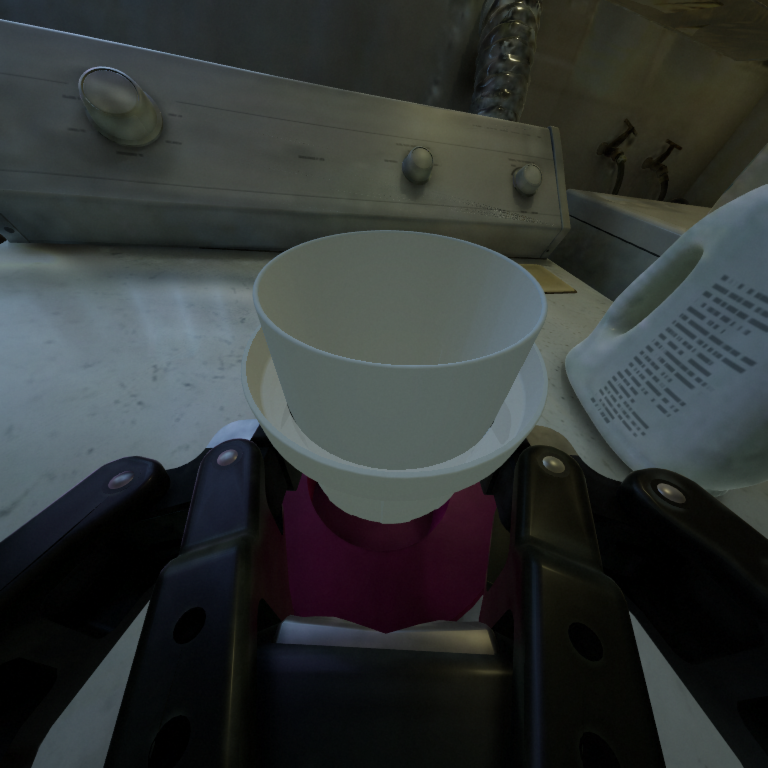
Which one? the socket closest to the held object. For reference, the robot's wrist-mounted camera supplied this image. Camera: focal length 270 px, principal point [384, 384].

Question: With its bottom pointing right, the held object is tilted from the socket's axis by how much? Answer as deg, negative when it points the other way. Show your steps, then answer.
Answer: Bottom at [387, 442]
50 mm back along its center line: [395, 333]
If it were straight, that would be at [414, 334]
The difference has a component of 18.4 px left
At about 4.03 px/mm, that's 18.4 / 4.03 = 4.6 mm
Its back end leans asin(4.6 / 50) = 5° that way, so its bottom points right
Answer: 5

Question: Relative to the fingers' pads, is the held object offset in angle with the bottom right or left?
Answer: Left

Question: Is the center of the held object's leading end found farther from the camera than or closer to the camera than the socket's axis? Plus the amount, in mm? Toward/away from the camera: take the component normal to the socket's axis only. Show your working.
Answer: Bottom at [387, 442], socket at [381, 469]
Gap along the axis ≈ 30.1 mm
Pushed straight in, it lands at [378, 477]
Its miss has a component of 9.2 px closer to the camera
Scale that way ≈ 2.02 px/mm
Offset = 9.2 / 2.02 = 4.6 mm
Answer: Closer, 4.6 mm

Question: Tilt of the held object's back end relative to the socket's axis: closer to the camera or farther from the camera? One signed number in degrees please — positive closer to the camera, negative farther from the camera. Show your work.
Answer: Bottom at [387, 442]
50 mm back along its center line: [395, 333]
If it were straight, that would be at [414, 334]
The difference has a component of 2.7 px closer to the camera
At about 2.31 px/mm, that's 2.7 / 2.31 = 1.2 mm
Its back end leans asin(1.2 / 50) = 1° that way, so its bottom points farther from the camera
Answer: 1

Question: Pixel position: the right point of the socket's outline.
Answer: [451, 487]

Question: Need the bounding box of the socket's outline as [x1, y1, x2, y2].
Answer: [307, 412, 451, 550]

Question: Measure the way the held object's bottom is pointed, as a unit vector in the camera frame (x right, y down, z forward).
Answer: [-0.03, 0.70, 0.72]

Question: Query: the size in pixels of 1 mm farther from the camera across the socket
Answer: 2.0

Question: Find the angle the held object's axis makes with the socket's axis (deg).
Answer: 5°
